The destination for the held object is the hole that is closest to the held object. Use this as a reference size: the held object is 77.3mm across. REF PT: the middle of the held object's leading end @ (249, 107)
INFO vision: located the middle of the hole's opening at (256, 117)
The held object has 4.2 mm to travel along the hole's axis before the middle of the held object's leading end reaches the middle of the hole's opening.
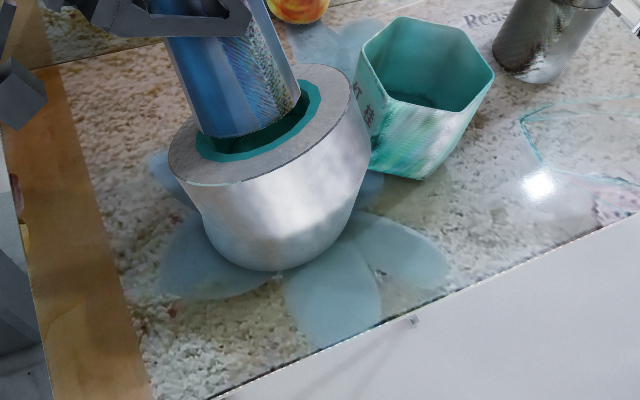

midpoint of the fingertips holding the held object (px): (226, 18)
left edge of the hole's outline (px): (205, 142)
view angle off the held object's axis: 65°
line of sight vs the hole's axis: 63°
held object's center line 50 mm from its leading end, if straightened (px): (217, 45)
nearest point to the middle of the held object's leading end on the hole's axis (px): (254, 112)

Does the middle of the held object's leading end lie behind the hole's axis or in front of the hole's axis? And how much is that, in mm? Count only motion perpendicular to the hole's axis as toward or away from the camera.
behind, 10 mm

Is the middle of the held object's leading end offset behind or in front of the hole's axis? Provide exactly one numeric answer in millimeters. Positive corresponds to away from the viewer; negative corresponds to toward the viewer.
10

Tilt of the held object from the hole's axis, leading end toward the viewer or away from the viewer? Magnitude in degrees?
toward, 1°

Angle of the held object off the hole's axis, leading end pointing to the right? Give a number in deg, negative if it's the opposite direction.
-4
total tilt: 4°
